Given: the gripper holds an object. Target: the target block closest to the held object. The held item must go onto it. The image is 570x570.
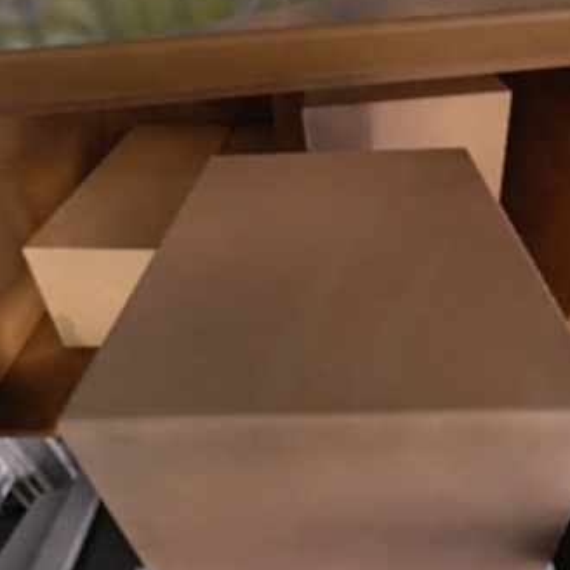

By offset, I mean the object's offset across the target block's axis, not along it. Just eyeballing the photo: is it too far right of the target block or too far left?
It's too far right.
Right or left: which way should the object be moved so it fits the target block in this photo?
left
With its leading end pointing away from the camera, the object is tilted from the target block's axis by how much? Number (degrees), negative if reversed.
0
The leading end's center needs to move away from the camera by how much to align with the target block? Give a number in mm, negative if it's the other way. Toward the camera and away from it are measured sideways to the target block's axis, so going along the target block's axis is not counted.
5.6
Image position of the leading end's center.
(343, 247)
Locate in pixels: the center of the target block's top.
(296, 116)
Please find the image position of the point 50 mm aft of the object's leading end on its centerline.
(352, 478)
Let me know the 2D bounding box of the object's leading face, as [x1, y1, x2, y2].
[209, 145, 470, 326]
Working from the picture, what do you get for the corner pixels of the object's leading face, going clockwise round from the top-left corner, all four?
(209, 154), (470, 145), (448, 319), (244, 326)
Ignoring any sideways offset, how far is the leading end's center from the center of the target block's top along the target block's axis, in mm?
86.6 mm
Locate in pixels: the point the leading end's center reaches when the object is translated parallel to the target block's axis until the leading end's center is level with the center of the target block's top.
(338, 107)
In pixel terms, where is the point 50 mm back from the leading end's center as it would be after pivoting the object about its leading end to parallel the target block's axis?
(351, 479)
